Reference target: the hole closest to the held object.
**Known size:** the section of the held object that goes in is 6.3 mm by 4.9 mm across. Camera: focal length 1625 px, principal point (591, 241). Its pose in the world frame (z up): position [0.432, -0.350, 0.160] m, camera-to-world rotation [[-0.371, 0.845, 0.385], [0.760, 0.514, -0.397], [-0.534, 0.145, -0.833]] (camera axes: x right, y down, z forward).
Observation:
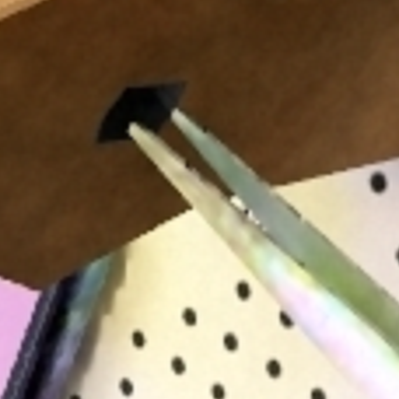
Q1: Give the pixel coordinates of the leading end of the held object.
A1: (153, 118)
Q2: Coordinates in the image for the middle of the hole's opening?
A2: (140, 113)
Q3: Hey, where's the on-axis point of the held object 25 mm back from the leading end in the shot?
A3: (342, 311)
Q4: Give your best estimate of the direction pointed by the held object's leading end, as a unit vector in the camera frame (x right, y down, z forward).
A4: [-0.71, -0.69, 0.17]
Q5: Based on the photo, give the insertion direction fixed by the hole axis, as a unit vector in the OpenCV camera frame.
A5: [-0.64, -0.71, 0.29]
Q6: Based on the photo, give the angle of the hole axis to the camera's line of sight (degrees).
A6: 59.8°
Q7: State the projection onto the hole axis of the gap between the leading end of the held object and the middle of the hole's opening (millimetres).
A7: 1 mm
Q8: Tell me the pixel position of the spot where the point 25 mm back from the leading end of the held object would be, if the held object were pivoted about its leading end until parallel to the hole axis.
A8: (318, 318)
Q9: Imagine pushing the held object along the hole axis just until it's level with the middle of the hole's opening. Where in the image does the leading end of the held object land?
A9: (144, 107)
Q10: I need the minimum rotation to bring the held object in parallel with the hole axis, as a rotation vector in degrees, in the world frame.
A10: [8, -2, 1]
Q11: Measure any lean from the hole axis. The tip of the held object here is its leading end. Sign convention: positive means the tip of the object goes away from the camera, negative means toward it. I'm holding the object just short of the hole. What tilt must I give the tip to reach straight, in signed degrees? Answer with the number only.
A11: 6.5
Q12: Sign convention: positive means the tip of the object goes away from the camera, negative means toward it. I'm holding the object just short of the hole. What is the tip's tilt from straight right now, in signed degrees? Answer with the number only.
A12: -6.5
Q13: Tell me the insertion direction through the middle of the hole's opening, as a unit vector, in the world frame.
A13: [-0.25, -0.97, 0.00]
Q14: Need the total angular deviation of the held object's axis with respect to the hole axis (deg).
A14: 7.9°
